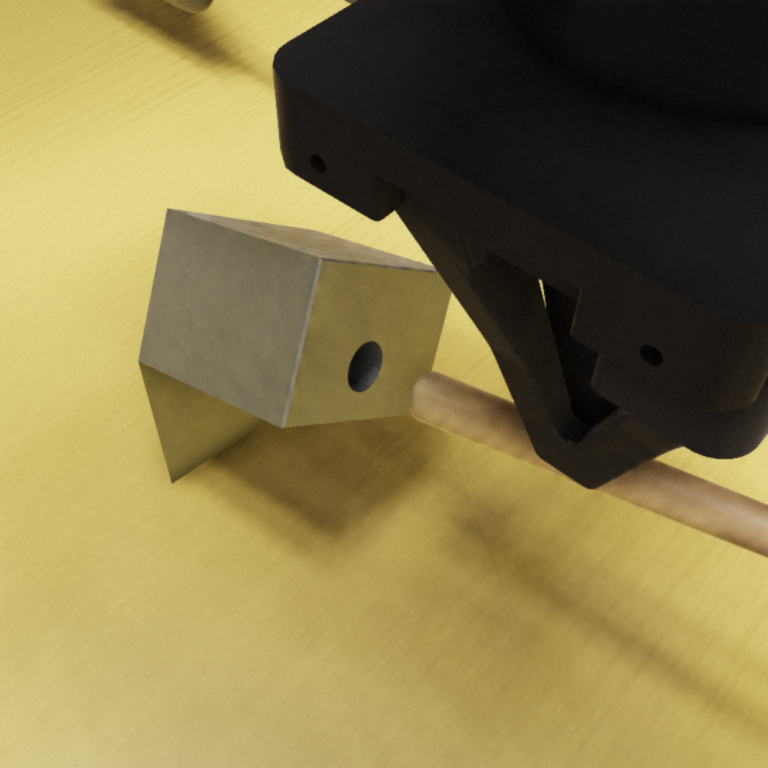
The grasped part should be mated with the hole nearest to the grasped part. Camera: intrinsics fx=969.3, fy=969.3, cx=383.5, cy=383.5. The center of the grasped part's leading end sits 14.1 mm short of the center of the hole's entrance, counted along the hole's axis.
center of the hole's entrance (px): (365, 366)
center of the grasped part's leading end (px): (421, 393)
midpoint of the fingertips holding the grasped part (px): (582, 452)
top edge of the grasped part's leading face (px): (430, 369)
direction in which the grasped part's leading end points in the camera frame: [-0.77, -0.32, 0.56]
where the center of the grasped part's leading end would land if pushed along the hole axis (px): (374, 374)
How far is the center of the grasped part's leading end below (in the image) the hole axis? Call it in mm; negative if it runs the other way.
+0.9
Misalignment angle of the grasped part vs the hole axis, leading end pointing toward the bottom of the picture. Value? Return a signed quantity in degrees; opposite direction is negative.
0
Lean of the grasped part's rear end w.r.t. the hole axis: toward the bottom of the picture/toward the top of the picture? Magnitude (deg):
0 degrees
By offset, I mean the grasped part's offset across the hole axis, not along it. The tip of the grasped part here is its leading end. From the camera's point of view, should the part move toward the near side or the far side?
Toward the near side.
